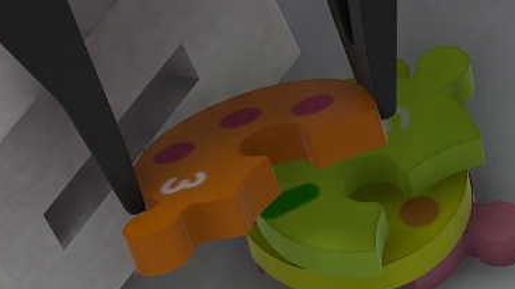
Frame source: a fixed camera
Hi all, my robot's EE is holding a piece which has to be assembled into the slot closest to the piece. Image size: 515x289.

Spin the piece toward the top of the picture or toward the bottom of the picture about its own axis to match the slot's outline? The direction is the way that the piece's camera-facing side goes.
Down
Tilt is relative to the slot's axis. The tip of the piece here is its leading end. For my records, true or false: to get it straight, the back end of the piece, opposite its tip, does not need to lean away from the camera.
False
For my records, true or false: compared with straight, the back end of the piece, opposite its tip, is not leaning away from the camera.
True
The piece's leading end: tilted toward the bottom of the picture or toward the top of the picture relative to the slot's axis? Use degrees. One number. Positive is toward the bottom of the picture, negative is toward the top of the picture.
4
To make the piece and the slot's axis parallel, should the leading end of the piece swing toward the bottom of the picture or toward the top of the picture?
Up
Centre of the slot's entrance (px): (123, 144)
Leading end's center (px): (170, 150)
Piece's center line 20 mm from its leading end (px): (242, 156)
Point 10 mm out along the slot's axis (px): (161, 151)
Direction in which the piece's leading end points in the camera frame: [-0.70, -0.03, 0.71]
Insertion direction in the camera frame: [-0.76, -0.12, 0.64]
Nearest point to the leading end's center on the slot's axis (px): (169, 152)
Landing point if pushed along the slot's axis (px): (124, 142)
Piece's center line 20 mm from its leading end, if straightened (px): (248, 164)
